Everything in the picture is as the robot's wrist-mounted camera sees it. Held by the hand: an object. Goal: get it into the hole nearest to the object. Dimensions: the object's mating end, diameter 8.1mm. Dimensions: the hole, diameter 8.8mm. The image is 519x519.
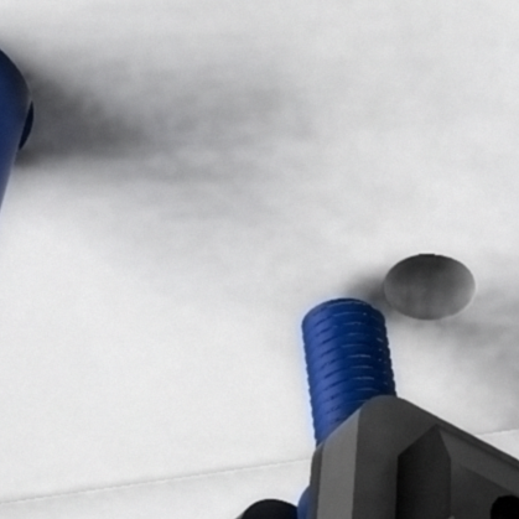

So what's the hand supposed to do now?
Swing the object's tail end 8 degrees left and 7 degrees to the near side, pivoting on its leading end. Shift the object 8.4 mm right. Then guide it straight in.

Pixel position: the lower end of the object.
x=343, y=322

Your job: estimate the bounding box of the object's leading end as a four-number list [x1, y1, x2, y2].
[301, 296, 384, 347]

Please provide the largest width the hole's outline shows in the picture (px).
90 px

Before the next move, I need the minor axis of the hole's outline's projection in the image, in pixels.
64 px

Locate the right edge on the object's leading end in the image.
x=385, y=318

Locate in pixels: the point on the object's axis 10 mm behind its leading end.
x=354, y=406

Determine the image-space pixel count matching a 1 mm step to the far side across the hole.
7.3

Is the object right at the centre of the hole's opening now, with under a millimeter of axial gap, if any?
No

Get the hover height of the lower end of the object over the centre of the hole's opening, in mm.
4.7 mm

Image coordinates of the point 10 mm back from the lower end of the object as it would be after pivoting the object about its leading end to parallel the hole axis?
x=339, y=399

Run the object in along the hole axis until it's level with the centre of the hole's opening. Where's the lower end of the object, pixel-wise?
x=344, y=288

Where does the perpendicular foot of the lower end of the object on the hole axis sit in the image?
x=429, y=322
